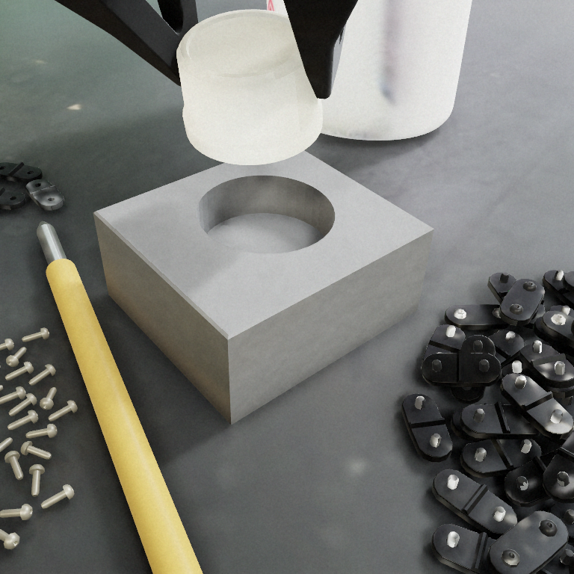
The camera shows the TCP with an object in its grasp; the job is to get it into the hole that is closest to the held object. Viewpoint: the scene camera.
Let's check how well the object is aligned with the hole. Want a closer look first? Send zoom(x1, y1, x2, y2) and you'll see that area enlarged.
zoom(70, 0, 410, 340)
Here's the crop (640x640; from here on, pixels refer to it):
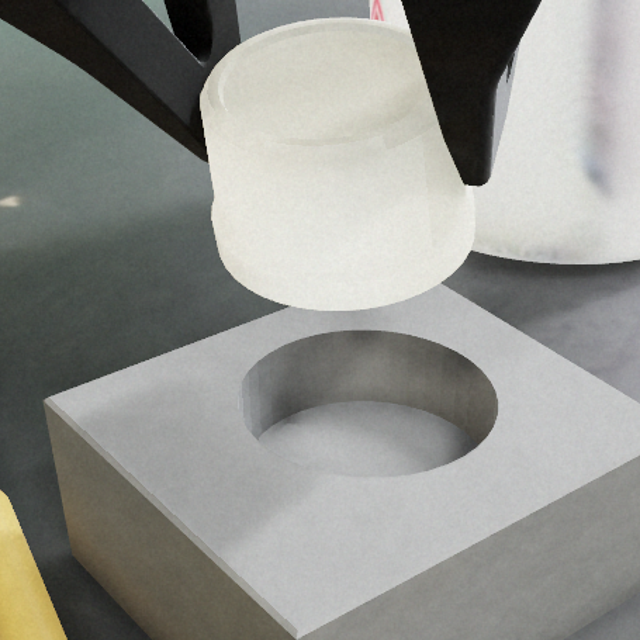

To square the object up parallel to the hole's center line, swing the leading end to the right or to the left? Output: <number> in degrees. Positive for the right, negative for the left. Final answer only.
-6

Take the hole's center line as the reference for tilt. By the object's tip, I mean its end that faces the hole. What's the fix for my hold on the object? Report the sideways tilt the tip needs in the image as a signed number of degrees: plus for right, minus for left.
-6°

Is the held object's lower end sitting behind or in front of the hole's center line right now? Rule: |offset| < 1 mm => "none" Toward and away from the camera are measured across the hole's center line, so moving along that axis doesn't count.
behind

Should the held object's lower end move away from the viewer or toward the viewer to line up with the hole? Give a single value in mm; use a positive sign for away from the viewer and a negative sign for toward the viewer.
-2.0

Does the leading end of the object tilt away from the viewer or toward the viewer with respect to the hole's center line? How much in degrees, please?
away, 9°
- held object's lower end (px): (346, 233)
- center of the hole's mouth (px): (368, 397)
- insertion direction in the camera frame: [-0.03, 0.76, 0.65]
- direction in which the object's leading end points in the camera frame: [0.07, 0.65, 0.76]
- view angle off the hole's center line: 56°
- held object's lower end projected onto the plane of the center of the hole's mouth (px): (346, 391)
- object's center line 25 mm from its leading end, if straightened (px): (345, 70)
